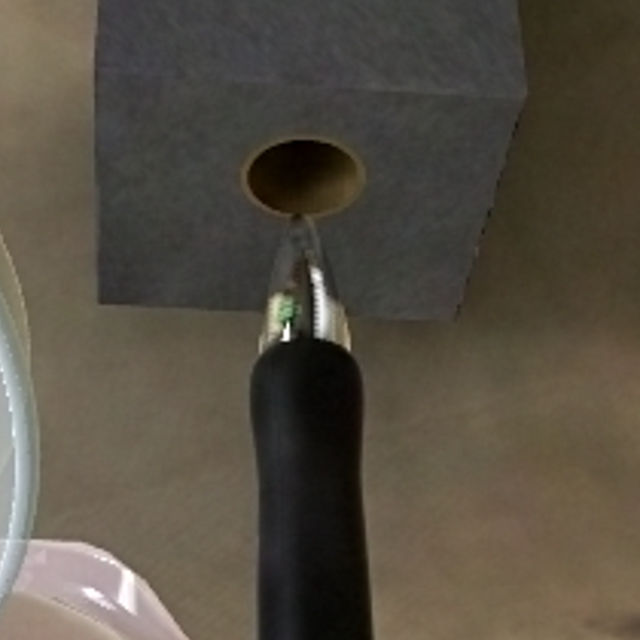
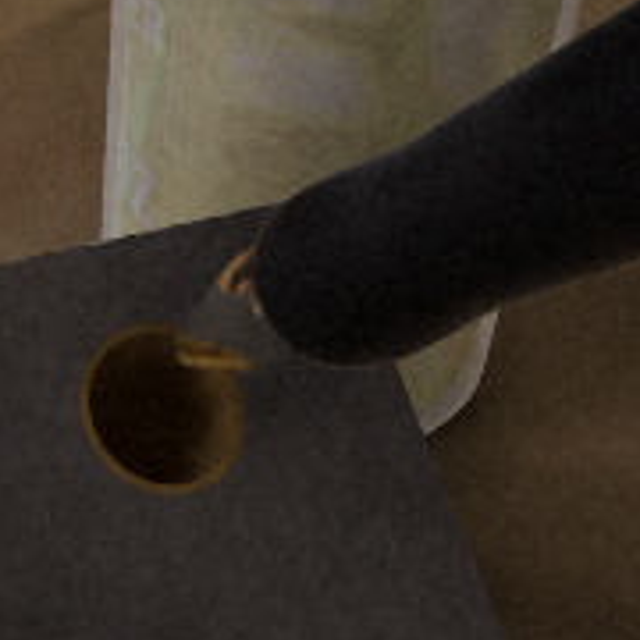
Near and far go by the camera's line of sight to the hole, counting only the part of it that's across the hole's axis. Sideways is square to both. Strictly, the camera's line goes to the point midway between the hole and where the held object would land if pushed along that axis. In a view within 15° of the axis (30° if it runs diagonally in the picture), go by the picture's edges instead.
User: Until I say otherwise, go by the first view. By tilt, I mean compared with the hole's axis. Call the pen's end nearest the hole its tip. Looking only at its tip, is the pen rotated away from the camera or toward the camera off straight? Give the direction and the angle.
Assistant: Toward the camera, 3.3°

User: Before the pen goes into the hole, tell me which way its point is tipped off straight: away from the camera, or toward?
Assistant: Toward

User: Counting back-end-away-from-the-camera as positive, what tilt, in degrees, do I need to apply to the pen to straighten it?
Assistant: -3.3 degrees

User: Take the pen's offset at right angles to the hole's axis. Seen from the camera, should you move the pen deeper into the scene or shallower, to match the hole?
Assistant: Deeper

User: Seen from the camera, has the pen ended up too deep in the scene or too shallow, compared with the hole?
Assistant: Too shallow

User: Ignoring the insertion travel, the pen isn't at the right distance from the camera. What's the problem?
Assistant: It's too close to the camera.
